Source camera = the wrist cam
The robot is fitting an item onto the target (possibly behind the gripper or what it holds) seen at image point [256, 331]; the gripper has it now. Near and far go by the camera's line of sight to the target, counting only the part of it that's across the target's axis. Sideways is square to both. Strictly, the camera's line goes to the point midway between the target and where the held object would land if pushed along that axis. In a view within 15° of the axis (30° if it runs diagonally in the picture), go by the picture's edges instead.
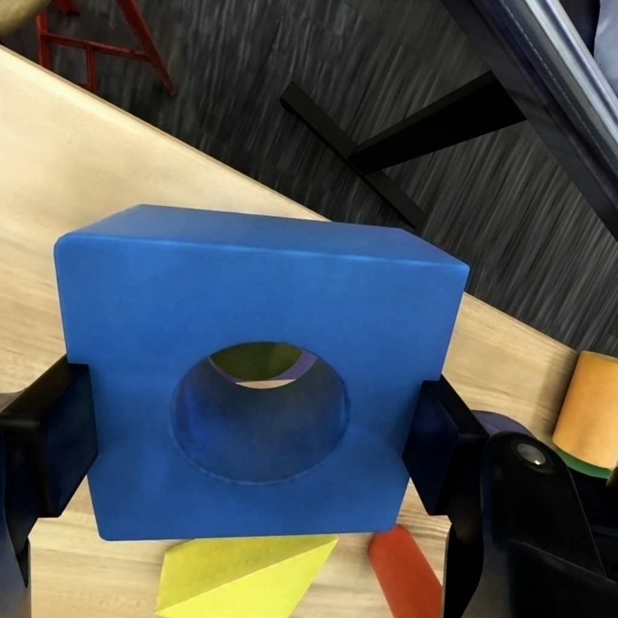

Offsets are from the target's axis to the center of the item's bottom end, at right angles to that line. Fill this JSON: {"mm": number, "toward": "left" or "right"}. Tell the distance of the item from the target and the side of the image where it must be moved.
{"mm": 1.6, "toward": "left"}
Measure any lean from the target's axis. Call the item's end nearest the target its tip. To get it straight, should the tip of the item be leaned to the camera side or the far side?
Lean it 6° to the far side.
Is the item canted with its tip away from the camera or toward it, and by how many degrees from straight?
Tip toward the camera, 6°
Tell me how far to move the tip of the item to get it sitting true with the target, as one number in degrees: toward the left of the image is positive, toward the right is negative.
12°
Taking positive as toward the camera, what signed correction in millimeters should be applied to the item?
-1.5 mm
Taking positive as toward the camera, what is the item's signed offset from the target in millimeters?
+1.5 mm
